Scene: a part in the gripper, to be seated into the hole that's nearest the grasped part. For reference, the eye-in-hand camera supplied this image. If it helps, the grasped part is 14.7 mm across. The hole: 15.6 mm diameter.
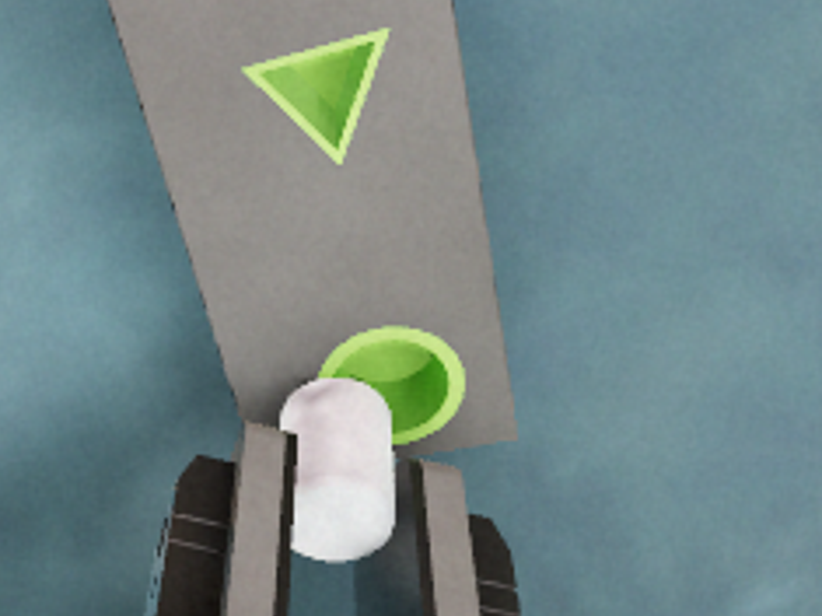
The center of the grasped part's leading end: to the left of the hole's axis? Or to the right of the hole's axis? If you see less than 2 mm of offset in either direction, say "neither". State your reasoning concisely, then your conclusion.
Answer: Leading end at (335, 415), hole at (389, 388)
Gap along the axis ≈ 2.0 mm
Pushed straight in, it lands at (335, 406)
Its miss has a component of 56.2 px to the left
Scale that way ≈ 7.43 px/mm
Offset = 56.2 / 7.43 = 7.6 mm
So: Left
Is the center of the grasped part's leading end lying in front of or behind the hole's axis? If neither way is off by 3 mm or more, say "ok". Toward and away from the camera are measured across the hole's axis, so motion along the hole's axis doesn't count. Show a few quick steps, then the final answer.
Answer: Leading end at (335, 415), hole at (389, 388)
Gap along the axis ≈ 2.0 mm
Pushed straight in, it lands at (335, 406)
Its miss has a component of 14.1 px away from the viewer
Scale that way ≈ 5.88 px/mm
Offset = 14.1 / 5.88 = 2.4 mm
So: ok
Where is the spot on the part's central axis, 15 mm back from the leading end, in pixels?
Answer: (334, 491)
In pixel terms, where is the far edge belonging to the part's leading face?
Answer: (339, 455)
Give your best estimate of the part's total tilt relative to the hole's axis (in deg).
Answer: 4
